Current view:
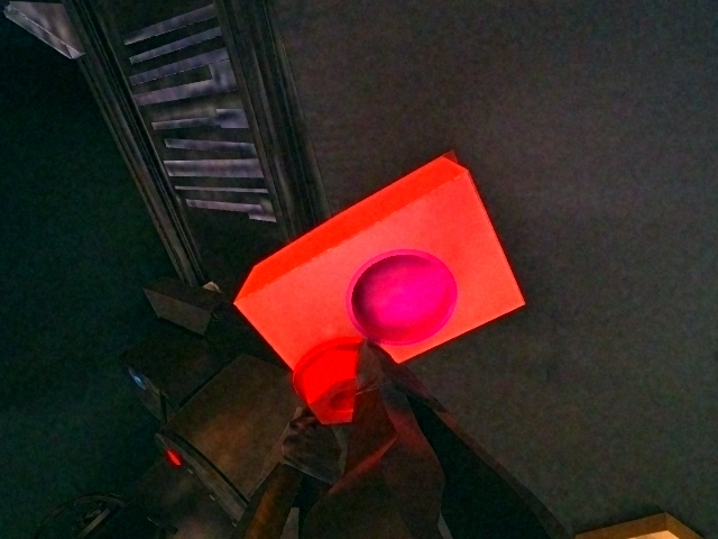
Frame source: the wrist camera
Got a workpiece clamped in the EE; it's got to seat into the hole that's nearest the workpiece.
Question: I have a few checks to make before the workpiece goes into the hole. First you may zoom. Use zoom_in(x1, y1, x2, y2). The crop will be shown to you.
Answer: zoom_in(190, 140, 550, 500)
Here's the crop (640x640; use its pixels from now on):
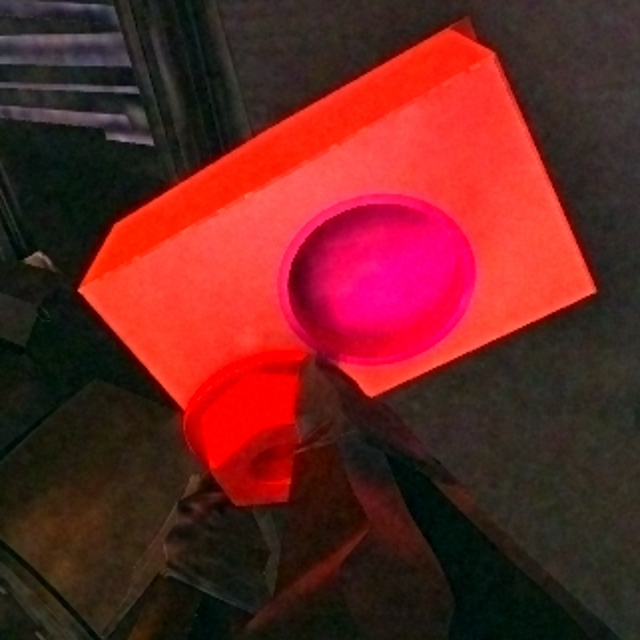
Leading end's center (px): [267, 408]
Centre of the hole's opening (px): [376, 285]
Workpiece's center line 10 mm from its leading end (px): [277, 449]
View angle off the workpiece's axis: 52 deg
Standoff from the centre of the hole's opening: 13.6 mm
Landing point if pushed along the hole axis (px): [268, 366]
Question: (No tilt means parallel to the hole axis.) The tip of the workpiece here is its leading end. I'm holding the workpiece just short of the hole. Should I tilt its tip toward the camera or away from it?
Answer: Away from the camera.
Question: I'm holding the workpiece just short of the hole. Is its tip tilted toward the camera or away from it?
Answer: Toward the camera.
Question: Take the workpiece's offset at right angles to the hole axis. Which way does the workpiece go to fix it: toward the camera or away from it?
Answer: Toward the camera, 18.2 mm.
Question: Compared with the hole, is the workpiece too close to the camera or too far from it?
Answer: Too far
